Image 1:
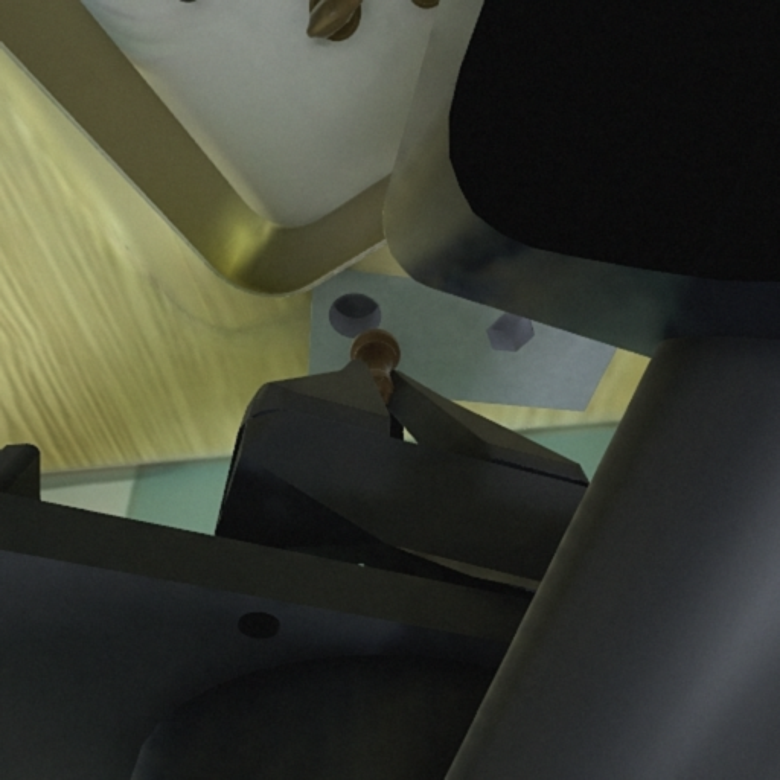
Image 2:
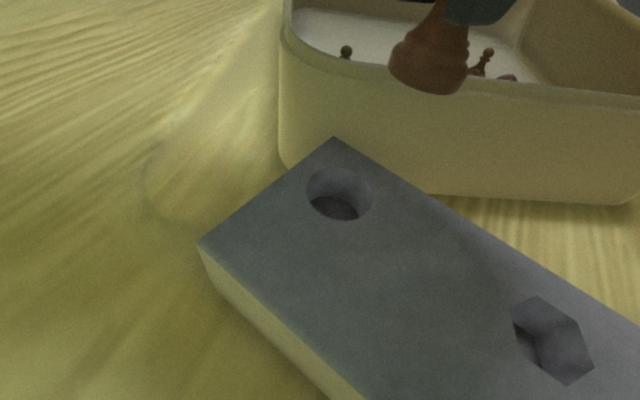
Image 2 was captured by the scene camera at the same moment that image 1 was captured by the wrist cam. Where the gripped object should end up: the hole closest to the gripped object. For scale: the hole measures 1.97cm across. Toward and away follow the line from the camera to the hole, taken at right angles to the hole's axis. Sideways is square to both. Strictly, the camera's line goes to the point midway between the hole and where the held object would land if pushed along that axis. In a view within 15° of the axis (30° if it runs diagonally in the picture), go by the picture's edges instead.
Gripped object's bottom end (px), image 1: [375, 350]
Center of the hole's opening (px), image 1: [355, 316]
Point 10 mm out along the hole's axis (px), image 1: [354, 331]
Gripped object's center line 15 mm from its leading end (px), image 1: [375, 374]
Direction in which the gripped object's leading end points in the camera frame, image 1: [-0.02, -0.53, 0.84]
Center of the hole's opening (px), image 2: [339, 191]
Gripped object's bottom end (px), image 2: [422, 77]
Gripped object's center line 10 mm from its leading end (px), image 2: [446, 24]
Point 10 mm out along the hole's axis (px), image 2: [347, 168]
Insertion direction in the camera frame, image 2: [-0.14, 0.60, 0.79]
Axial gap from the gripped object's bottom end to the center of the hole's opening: 34.6 mm
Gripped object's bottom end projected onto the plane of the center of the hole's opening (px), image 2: [374, 184]
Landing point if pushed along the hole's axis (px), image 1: [374, 294]

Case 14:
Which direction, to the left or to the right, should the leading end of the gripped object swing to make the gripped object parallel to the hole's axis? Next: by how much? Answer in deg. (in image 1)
Left, 1°

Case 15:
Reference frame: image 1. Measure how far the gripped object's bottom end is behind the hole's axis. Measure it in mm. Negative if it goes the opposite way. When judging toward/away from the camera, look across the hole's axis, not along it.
-9.3

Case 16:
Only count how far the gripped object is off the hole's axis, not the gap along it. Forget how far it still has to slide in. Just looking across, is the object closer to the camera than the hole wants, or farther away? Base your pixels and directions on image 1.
closer

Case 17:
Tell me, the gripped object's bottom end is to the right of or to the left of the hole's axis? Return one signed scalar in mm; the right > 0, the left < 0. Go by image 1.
+7.0

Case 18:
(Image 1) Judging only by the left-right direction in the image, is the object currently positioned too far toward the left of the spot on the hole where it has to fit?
No

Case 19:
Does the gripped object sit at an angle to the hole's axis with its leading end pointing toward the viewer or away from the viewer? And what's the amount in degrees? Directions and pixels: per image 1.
Away, 8°

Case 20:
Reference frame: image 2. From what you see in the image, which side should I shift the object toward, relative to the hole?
The left

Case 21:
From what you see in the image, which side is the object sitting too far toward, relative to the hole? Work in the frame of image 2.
The right
